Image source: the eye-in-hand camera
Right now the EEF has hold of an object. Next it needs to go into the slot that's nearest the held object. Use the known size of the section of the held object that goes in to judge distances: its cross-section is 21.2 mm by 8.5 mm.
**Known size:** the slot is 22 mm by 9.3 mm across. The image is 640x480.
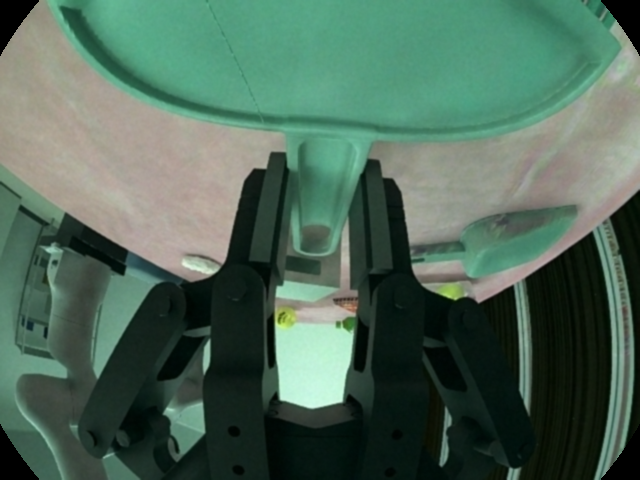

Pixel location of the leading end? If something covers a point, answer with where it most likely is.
(314,248)
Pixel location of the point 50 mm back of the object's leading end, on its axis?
(321,194)
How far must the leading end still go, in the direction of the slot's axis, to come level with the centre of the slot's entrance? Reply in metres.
0.0203 m
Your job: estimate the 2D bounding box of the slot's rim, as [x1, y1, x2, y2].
[284, 254, 321, 275]
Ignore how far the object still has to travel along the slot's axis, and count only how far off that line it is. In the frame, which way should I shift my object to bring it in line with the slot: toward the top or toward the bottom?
bottom
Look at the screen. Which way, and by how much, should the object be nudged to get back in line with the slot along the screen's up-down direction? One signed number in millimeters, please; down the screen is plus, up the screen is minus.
+3.1 mm
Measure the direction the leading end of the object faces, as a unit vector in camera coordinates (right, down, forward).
[-0.07, 0.42, 0.91]
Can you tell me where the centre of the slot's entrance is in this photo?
(303,265)
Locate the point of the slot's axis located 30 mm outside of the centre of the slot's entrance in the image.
(319,248)
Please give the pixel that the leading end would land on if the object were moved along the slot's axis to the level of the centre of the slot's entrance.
(303,260)
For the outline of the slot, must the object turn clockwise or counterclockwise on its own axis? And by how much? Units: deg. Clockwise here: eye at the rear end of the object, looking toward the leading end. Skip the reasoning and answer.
clockwise, 1°
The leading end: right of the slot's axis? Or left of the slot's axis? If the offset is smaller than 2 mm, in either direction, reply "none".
none
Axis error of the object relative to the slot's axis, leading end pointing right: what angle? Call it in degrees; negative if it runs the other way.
15
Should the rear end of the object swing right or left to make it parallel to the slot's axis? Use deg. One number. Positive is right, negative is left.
15
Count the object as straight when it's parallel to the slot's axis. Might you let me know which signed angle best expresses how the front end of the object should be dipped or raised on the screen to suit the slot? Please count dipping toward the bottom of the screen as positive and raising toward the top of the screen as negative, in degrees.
-2°
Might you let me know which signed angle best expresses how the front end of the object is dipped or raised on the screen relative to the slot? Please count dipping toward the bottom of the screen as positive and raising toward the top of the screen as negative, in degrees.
+2°
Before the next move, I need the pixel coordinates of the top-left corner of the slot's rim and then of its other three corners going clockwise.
(286,254), (321,260), (320,275), (284,270)
